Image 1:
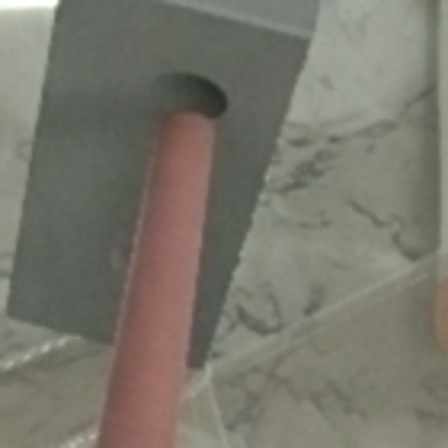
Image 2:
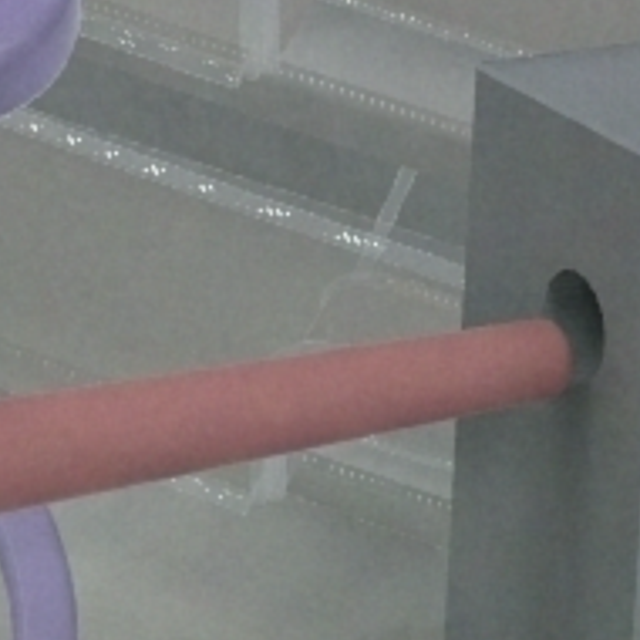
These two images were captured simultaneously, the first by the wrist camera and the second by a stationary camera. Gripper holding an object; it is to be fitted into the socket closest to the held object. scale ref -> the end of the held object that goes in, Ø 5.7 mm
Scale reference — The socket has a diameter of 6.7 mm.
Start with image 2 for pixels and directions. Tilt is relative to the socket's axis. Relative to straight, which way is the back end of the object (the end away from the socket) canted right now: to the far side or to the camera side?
Camera side
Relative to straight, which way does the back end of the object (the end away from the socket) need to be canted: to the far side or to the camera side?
Far side
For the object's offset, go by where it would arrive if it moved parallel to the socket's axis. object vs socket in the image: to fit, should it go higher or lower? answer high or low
high
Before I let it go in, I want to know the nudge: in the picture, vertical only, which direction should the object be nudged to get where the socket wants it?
Up
